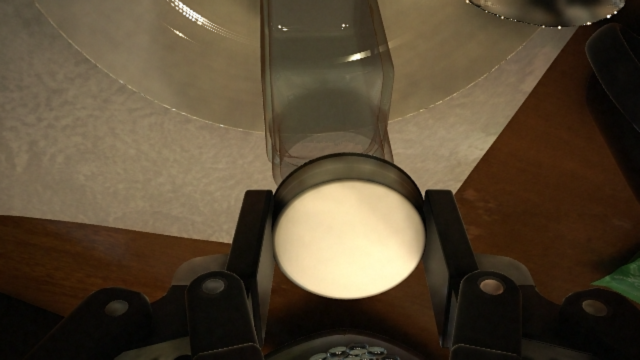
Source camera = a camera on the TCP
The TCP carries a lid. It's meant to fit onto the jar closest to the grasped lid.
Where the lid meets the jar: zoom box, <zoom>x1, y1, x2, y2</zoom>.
<zoom>220, 0, 520, 300</zoom>
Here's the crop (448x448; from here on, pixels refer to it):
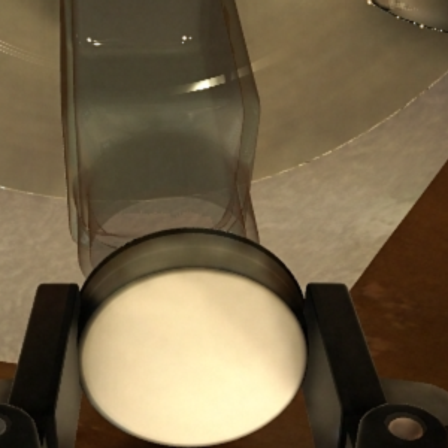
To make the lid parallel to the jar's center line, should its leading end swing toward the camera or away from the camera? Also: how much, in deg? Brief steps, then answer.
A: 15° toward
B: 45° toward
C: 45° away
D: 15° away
If it were straight, the lid would be seen about 52° from end-on
It's seen about 37° from end-on
Its tail end leans 52 - 37 = 15° toward the camera, so its leading end points away from the camera
Answer: A
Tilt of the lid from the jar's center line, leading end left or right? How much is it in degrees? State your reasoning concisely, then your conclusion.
Leading end at (189, 325)
10 mm back along its center line: (191, 359)
If it were straight, that would be at (194, 369)
The difference has a component of 2.3 px left
At about 5.57 px/mm, that's 2.3 / 5.57 = 0.4 mm
Its tail end leans asin(0.4 / 10) = 2° that way, so its leading end points right
Answer: Right, 2°
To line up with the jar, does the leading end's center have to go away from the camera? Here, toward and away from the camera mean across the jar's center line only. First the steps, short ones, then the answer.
Leading end at (189, 325), jar at (169, 253)
Gap along the axis ≈ 20.7 mm
Pushed straight on, it lands at (179, 245)
Its miss has a component of 6.8 px toward the camera
Scale that way ≈ 3.32 px/mm
Offset = 6.8 / 3.32 = 2.0 mm
Answer: Yes
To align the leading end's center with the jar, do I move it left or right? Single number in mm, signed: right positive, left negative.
-2.3
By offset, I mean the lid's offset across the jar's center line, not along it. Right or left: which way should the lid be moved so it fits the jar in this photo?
left
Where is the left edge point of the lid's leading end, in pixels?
(74, 335)
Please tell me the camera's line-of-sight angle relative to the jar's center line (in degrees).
48°
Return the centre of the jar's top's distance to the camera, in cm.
18.3 cm
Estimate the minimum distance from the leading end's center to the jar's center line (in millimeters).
3.1 mm
